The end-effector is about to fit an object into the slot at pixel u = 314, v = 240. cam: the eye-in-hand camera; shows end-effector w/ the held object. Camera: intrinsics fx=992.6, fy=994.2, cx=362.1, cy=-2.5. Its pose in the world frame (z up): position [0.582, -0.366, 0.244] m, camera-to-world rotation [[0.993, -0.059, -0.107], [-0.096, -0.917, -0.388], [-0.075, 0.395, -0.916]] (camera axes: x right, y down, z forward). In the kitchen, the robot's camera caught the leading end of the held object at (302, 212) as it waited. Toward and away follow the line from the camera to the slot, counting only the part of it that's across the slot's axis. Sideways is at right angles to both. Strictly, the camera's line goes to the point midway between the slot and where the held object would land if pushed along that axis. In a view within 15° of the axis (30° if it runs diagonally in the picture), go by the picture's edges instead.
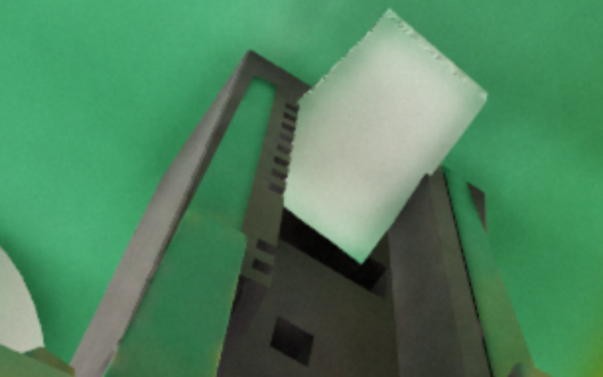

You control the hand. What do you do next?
Tilt the object's tail end 3.3° left and 2.7° farther from the camera, pivoting on its leading end. Roll it 7.9° counterclockwise, as seen from its tail end. Shift the object 4 mm right and 10 mm farther from the camera. Then push it straight in.

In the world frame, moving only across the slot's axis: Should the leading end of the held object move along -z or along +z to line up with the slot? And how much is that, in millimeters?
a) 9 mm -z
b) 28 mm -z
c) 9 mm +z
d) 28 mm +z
a

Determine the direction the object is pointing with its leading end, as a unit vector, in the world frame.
[-0.65, -0.75, -0.06]

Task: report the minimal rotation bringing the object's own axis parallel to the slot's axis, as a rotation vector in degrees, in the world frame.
[-3, 2, 2]

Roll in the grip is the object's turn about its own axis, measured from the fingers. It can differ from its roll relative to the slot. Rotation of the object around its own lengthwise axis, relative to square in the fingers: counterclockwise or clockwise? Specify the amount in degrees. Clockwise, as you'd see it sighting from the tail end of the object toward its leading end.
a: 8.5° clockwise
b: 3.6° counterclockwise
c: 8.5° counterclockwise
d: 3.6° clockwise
a

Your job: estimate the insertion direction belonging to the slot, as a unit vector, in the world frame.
[-0.62, -0.78, 0.00]

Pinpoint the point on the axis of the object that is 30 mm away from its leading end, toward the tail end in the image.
(422, 77)

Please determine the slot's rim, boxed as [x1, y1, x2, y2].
[236, 183, 387, 298]

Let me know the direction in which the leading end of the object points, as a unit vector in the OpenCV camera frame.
[-0.57, 0.71, 0.42]

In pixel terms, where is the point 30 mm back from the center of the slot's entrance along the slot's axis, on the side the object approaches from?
(418, 107)

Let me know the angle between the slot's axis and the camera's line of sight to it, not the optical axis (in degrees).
55.7°

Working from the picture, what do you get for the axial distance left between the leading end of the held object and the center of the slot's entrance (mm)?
9 mm

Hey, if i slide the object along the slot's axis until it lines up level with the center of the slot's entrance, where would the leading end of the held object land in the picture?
(269, 255)

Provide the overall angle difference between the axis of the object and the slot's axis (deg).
4.3°
